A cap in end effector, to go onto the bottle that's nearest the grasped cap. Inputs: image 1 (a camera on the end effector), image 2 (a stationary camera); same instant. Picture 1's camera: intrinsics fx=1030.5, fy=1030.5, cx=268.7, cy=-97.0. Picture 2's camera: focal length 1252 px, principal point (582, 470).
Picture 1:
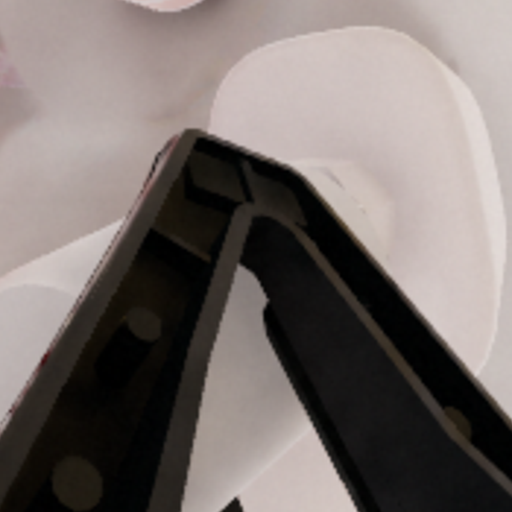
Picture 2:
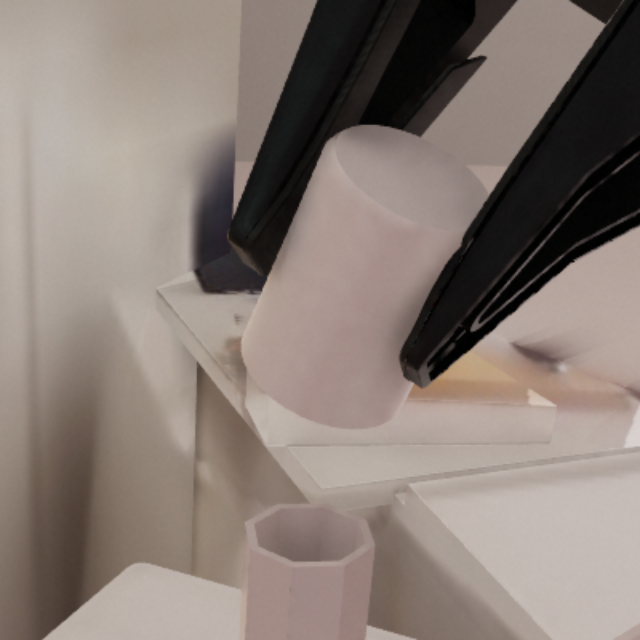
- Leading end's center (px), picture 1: (286, 278)
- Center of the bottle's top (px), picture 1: (294, 239)
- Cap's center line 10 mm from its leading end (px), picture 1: (235, 311)
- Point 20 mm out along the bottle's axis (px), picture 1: (259, 256)
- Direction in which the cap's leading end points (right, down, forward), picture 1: [0.52, -0.02, 0.85]
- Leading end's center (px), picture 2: (325, 368)
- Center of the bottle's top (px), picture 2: (310, 533)
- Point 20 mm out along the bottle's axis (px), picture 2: (319, 420)
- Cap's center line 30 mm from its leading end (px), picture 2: (398, 212)
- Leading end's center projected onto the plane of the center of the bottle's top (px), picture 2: (313, 518)
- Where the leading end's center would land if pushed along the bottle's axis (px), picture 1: (329, 251)
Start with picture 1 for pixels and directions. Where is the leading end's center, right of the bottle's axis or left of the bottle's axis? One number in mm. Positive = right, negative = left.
4.7
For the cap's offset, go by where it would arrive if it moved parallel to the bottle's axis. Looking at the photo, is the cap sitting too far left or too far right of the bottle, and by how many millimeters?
Too far right, 4.7 mm
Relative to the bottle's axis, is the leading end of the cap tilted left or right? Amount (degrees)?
Right, 19°
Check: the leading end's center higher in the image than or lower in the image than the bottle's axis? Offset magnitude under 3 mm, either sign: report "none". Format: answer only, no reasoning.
none
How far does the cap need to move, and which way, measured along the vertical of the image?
1.4 mm toward the top
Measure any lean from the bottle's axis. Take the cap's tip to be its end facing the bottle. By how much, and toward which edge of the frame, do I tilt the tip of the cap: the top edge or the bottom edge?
12° toward the bottom edge
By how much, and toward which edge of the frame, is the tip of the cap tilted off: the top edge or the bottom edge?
12° toward the top edge
